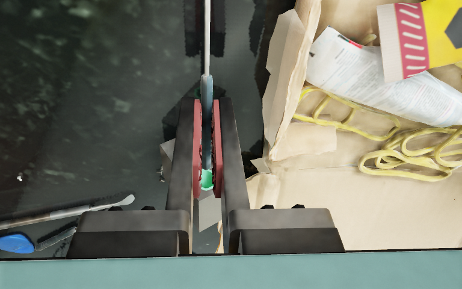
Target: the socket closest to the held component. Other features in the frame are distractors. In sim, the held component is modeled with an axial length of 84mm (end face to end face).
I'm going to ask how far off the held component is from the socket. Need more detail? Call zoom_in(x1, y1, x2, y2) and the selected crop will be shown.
zoom_in(150, 110, 260, 220)
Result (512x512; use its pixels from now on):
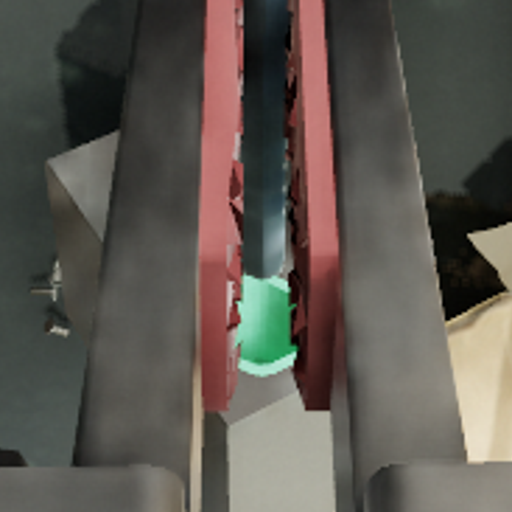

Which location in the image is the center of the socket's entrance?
[260, 322]

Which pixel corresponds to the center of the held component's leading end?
[261, 269]

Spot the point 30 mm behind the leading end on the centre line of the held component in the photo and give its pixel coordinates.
[264, 44]

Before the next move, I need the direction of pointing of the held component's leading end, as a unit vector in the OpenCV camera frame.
[-0.06, 0.72, 0.69]

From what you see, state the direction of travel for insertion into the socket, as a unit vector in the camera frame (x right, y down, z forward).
[-0.06, 0.66, 0.75]

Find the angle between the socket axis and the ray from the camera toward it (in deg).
36°

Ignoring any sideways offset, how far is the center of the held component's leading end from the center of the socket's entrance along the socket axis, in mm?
7 mm

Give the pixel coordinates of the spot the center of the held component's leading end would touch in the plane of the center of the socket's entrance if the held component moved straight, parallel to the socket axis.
[261, 310]

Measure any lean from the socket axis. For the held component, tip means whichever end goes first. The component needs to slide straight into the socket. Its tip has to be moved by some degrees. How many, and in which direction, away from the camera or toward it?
5 degrees, away from the camera.

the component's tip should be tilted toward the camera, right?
no

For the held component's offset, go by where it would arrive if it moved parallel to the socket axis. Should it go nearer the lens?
Yes

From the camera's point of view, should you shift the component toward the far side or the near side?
The near side

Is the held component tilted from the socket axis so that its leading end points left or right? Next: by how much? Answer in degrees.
0°

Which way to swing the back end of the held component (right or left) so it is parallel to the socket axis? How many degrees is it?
0°
